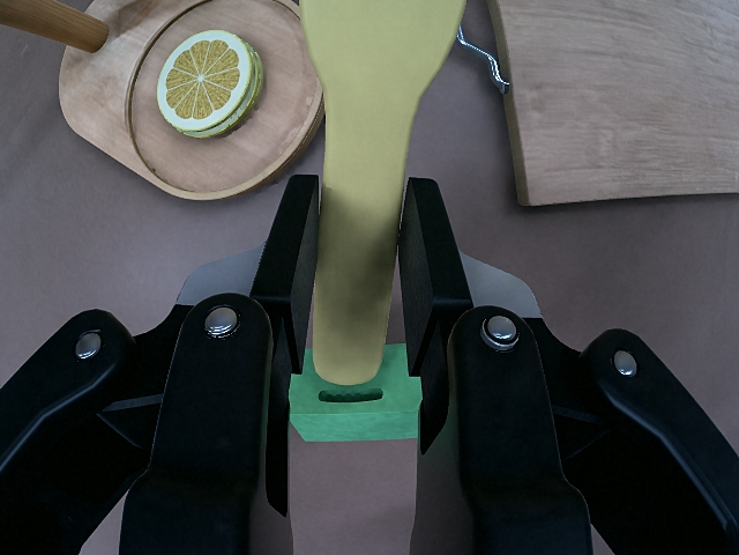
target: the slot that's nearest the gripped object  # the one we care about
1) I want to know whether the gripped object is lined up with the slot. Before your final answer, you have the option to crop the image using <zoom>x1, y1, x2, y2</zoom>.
<zoom>200, 140, 470, 410</zoom>
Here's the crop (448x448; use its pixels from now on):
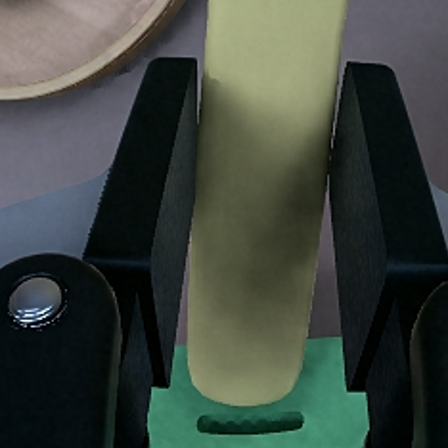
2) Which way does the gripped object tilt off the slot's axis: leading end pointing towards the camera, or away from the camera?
away
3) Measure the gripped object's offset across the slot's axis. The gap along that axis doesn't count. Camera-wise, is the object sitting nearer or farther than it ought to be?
farther
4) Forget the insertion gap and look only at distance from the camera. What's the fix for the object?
Move it toward the camera.
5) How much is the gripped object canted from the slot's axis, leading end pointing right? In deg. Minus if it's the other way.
-10
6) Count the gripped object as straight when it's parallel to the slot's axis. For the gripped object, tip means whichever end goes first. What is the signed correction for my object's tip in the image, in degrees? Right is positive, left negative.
10°
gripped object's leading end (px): x=241, y=401
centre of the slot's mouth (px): x=249, y=423
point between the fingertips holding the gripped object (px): x=267, y=120
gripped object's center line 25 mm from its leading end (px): x=246, y=344
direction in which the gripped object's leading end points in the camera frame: [-0.10, 0.70, 0.71]
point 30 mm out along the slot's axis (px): x=228, y=354
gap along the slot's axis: 2.5 mm
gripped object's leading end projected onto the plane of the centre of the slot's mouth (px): x=243, y=406
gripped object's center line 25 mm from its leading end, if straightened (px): x=223, y=342
